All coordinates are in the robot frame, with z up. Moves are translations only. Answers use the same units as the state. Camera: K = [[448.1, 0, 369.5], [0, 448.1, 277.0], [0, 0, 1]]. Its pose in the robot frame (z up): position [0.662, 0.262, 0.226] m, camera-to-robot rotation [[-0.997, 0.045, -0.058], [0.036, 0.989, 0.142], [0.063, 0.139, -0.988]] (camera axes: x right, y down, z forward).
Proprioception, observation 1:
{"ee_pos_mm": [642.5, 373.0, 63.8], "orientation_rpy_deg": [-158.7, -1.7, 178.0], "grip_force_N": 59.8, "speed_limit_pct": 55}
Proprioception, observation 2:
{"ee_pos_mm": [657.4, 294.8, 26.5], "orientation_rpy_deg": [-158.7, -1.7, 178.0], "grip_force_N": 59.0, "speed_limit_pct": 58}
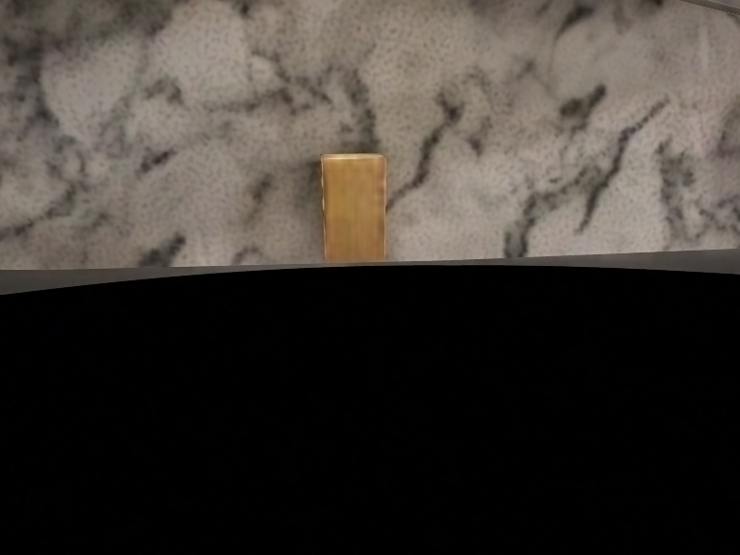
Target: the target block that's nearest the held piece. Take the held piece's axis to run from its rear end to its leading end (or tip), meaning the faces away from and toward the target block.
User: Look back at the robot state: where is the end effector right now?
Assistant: [657.4, 294.8, 26.5]
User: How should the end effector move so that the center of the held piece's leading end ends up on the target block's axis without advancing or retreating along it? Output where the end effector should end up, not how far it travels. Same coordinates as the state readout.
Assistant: [658.0, 292.9, 26.5]
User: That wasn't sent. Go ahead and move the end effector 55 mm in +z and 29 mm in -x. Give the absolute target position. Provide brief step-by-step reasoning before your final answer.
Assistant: Now at [657.4, 294.8, 26.5]
Move by [-29.0, 0.0, 55.0]
x: 657.4 - 29.0 = 628.4
y: 294.8 + 0.0 = 294.8
z: 26.5 + 55.0 = 81.5
Final answer: [628.4, 294.8, 81.5]
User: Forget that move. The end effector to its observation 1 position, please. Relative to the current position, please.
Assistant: [-14.9, 78.2, 37.3]
